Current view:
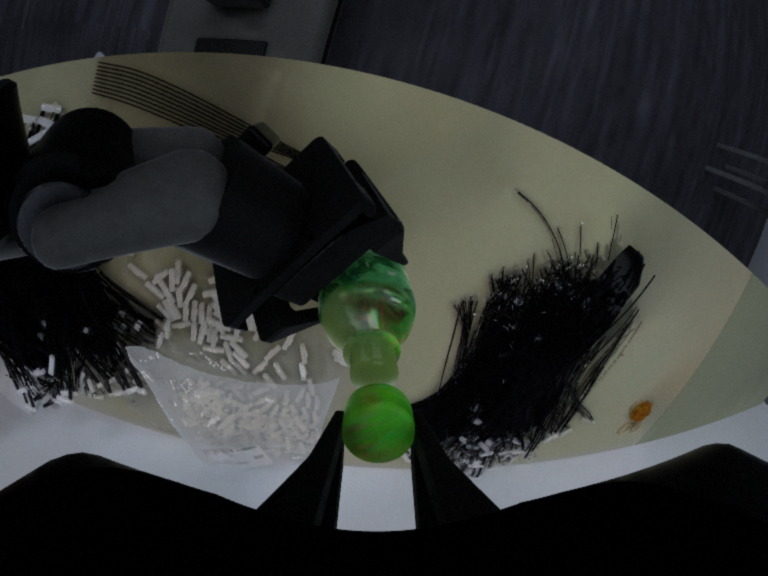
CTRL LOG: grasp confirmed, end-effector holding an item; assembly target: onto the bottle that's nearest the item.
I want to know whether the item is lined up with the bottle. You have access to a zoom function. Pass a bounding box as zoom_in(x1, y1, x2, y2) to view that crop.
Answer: zoom_in(300, 320, 460, 480)
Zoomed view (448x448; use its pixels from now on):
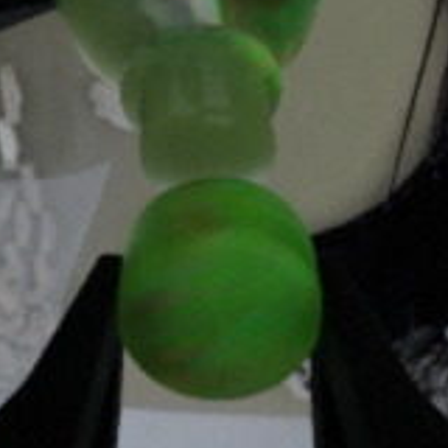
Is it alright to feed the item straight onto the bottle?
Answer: No. Swing the item's back end 2° to the right and 24° further from the camera, pivoting on its leading end. Then push it straight on.
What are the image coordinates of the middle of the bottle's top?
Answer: [208, 156]
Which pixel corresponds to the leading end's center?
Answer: [218, 260]
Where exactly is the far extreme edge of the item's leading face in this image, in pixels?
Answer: [225, 339]
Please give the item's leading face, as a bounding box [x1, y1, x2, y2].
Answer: [124, 174, 313, 339]
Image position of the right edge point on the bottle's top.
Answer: [277, 148]
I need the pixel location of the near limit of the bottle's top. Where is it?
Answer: [203, 104]
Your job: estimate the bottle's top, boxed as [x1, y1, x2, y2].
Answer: [139, 104, 276, 202]
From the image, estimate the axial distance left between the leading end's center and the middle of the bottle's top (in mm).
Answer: 24
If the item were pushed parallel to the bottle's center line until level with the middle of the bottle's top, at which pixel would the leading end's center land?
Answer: [207, 157]
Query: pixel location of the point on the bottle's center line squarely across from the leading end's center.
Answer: [219, 258]
